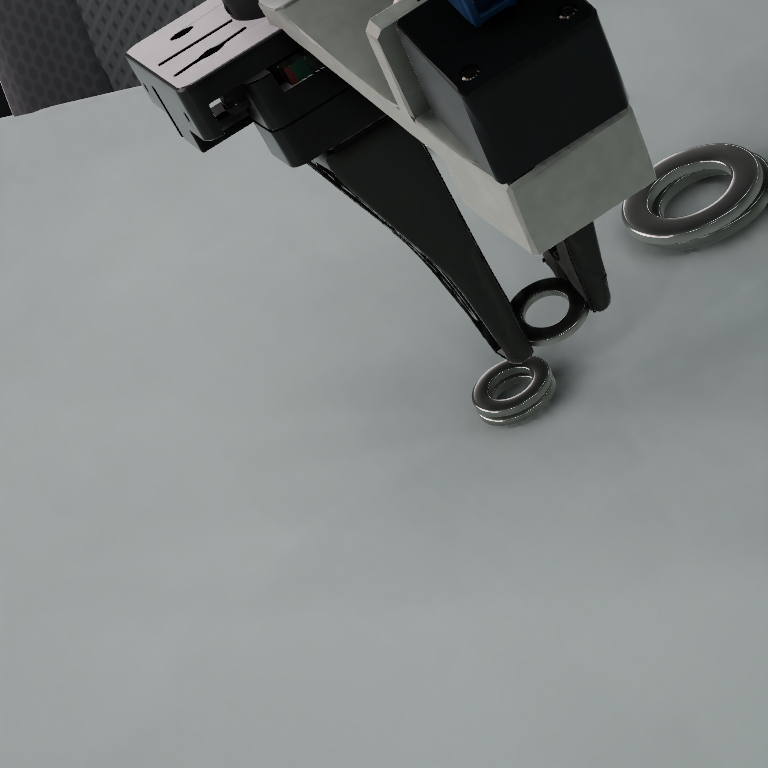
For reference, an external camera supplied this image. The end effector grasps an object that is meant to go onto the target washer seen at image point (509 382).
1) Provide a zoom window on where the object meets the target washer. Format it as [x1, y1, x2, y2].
[418, 220, 768, 570]
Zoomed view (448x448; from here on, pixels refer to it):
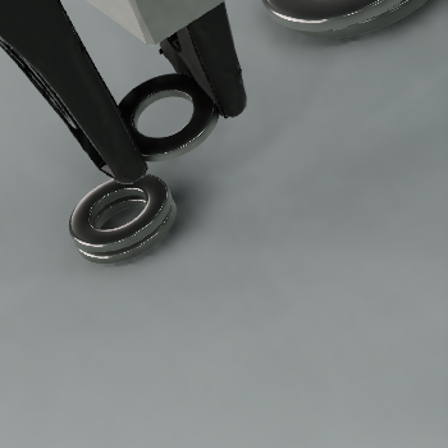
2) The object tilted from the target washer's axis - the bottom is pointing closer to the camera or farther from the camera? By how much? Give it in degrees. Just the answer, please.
Farther, 11 degrees
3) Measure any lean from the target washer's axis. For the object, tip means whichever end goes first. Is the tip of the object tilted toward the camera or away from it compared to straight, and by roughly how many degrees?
Away from the camera, 11°
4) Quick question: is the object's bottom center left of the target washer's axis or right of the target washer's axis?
Right
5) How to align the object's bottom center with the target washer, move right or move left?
Left
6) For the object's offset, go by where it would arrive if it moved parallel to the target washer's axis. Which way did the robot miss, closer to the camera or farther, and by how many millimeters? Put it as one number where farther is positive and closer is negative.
-6 mm
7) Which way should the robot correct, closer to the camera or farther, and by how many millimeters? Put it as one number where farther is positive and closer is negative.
+6 mm
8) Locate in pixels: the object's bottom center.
(166, 120)
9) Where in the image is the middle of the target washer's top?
(117, 207)
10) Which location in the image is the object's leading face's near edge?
(184, 155)
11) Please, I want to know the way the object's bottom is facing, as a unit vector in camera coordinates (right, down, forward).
[0.33, 0.64, 0.70]
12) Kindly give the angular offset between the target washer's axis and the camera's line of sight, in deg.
56 degrees
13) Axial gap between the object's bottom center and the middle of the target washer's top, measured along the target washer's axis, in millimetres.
16 mm
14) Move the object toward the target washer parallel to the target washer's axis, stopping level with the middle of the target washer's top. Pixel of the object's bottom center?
(200, 188)
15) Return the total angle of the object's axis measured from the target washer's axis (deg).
11 degrees
